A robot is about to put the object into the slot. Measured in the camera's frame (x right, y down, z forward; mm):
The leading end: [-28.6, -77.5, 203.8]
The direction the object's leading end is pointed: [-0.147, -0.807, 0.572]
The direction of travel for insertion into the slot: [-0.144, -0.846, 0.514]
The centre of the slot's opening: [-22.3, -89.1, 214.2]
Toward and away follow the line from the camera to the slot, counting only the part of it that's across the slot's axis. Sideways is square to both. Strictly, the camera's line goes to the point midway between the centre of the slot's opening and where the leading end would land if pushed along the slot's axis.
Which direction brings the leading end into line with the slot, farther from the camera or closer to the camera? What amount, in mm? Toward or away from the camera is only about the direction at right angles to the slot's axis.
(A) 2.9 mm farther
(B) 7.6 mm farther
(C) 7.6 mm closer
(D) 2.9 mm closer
A

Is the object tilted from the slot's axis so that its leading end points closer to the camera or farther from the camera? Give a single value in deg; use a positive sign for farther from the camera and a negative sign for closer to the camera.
4

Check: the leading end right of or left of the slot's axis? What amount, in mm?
8.4 mm left
